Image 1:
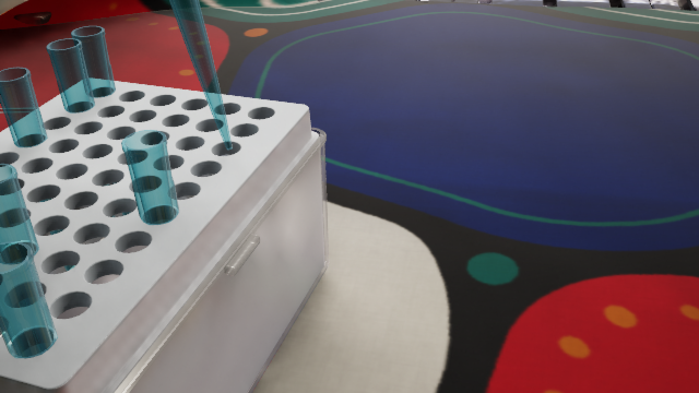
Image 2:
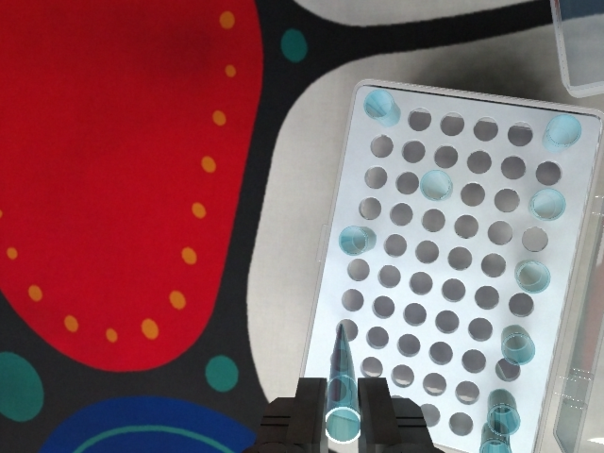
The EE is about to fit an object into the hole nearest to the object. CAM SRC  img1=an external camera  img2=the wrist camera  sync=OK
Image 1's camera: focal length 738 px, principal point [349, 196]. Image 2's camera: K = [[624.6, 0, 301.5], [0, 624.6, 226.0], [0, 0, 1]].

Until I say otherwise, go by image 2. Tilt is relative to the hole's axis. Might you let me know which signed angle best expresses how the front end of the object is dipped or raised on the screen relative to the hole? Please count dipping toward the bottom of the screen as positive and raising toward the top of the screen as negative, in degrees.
-8°

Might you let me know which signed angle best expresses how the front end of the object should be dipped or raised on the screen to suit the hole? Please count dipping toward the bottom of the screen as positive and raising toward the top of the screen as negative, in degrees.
+8°

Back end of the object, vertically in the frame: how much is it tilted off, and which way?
8°, down

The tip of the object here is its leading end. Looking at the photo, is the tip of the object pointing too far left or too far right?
It's pointing too far left.

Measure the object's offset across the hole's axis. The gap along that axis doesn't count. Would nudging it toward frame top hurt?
Yes

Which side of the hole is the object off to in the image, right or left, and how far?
Left, 1.6 mm
